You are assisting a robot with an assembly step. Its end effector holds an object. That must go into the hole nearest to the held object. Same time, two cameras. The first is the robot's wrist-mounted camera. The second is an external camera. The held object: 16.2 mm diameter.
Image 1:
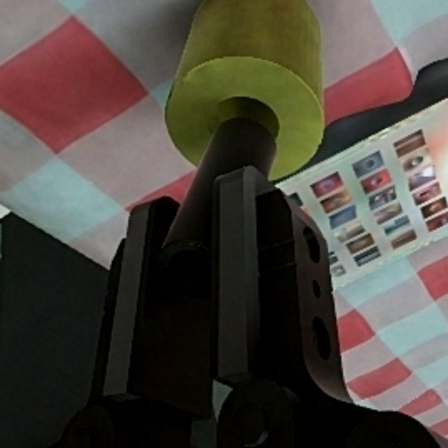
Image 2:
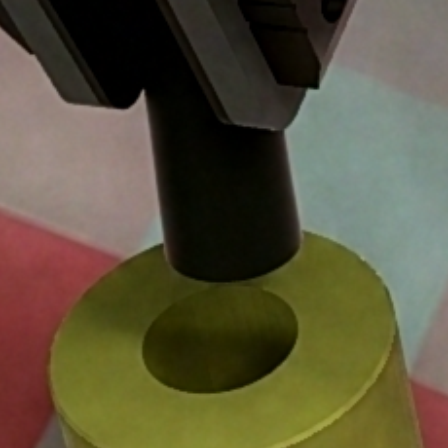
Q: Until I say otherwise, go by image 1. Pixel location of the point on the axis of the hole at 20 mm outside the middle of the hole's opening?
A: [235, 178]

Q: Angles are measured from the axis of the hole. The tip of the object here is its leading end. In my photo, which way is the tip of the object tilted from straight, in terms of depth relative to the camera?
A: Away from the camera

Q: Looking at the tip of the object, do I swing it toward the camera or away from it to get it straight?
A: Toward

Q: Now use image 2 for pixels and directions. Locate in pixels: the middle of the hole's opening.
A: [219, 338]

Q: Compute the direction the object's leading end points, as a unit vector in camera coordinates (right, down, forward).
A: [0.10, 0.85, 0.52]

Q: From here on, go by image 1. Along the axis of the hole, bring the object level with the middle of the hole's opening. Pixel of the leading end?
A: [248, 114]

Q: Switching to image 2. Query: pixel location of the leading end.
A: [234, 248]

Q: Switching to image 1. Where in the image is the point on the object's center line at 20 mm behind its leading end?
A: [224, 194]

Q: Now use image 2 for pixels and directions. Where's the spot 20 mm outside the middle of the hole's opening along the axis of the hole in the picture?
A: [187, 212]

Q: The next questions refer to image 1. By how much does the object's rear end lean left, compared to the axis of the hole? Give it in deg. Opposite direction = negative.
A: 8

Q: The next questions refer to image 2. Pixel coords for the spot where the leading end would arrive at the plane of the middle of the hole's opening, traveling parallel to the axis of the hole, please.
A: [254, 328]

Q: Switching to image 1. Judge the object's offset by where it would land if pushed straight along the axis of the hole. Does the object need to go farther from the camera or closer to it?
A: Farther from the camera, by 4.1 mm.

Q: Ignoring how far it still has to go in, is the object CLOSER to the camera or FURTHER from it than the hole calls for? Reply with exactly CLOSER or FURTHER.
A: CLOSER

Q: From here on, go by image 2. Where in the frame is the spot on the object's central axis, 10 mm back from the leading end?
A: [223, 174]

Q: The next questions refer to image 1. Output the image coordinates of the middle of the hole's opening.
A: [243, 125]

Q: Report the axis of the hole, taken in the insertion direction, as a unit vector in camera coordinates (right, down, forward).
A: [0.13, -0.58, 0.80]

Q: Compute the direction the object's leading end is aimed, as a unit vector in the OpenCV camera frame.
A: [0.25, -0.45, 0.86]

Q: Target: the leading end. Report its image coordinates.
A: [244, 145]
